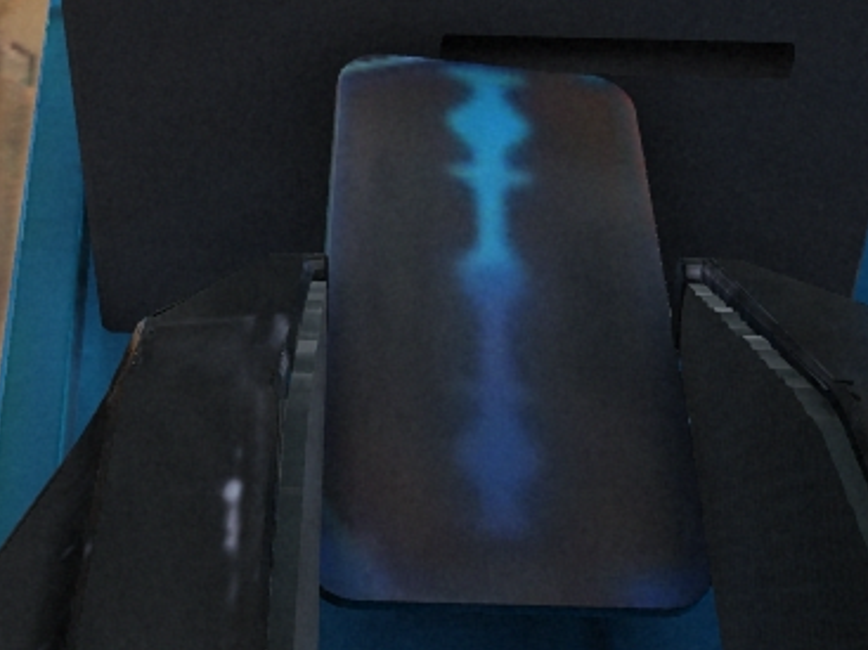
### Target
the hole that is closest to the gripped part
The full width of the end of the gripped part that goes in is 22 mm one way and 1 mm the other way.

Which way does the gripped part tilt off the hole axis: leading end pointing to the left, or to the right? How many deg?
0°

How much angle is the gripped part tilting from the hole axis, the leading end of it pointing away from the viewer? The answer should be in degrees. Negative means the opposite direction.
-7

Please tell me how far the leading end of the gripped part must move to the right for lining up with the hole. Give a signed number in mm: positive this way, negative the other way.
8.9

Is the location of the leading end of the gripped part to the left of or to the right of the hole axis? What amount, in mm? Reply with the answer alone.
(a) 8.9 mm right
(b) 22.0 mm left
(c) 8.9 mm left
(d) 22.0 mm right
c

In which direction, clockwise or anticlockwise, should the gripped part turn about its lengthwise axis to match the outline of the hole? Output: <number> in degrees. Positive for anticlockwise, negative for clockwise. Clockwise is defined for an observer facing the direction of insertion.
8

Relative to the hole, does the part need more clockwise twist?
No.

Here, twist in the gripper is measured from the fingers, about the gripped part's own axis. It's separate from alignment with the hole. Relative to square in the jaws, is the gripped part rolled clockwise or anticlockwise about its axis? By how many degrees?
7° clockwise
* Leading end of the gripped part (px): (486, 66)
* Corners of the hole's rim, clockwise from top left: (440, 33), (797, 42), (790, 79), (439, 70)
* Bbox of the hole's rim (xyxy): [439, 33, 797, 79]
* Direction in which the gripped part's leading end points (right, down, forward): [0.06, -0.70, 0.71]
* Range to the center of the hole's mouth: 13.0 cm

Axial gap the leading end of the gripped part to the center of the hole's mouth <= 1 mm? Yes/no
Yes
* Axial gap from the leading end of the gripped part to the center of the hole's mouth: 1.0 mm
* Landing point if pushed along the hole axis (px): (486, 57)
